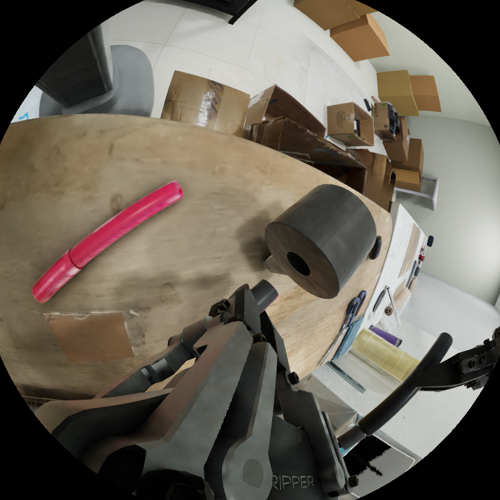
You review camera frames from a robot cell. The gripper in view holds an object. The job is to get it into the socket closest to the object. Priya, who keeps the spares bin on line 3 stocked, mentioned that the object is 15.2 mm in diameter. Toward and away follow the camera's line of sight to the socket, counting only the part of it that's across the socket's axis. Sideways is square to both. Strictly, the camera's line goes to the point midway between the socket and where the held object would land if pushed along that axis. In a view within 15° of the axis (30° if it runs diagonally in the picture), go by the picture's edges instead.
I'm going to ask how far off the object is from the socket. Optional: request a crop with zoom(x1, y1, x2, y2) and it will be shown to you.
zoom(230, 230, 330, 330)
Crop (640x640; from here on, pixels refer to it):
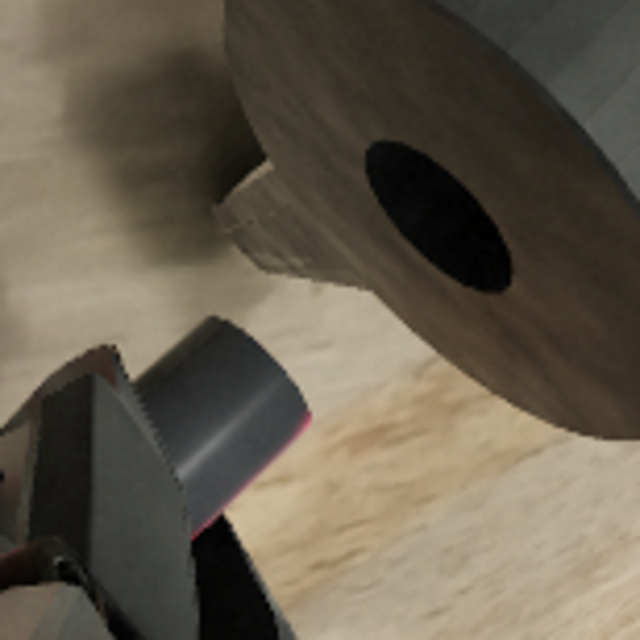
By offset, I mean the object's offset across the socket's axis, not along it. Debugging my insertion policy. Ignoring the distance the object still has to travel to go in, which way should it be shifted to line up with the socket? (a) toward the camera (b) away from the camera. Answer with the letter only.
a
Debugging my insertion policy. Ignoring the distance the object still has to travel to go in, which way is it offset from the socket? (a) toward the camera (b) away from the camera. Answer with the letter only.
b
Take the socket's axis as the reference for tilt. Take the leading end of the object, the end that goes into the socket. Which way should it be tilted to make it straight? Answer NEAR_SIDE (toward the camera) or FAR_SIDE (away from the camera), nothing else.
NEAR_SIDE
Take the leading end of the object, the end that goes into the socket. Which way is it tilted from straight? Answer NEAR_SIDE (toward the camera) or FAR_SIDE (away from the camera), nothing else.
FAR_SIDE
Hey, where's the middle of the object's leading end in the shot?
(255, 373)
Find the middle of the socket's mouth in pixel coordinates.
(436, 218)
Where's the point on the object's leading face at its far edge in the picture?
(239, 389)
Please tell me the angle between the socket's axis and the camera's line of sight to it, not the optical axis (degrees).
67°
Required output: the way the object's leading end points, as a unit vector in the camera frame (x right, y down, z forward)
[0.73, -0.59, 0.36]
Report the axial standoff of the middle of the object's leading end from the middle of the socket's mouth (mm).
24.1 mm
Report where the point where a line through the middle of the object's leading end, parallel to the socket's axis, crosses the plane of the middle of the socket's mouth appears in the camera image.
(419, 219)
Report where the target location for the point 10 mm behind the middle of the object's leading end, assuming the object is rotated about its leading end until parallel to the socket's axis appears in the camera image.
(181, 440)
